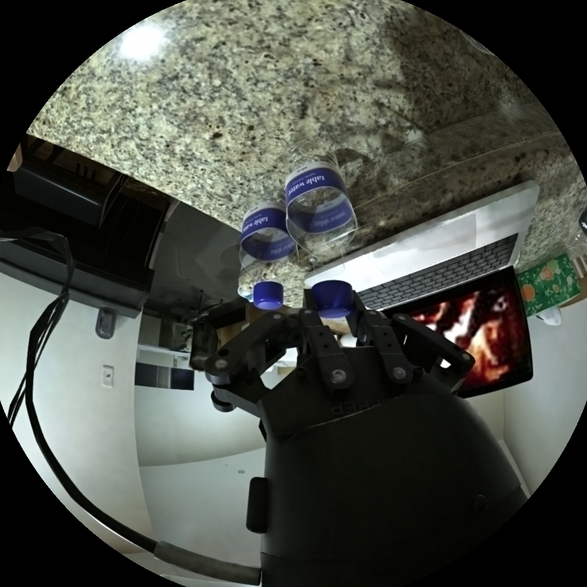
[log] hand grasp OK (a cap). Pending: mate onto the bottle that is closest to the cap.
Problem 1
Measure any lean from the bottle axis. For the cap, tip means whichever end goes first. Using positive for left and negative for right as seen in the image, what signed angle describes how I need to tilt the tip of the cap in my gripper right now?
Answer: 4.1°

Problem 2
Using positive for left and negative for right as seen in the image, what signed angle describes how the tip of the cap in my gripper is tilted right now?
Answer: -4.1°

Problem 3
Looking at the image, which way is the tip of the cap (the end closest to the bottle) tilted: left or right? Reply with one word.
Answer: right
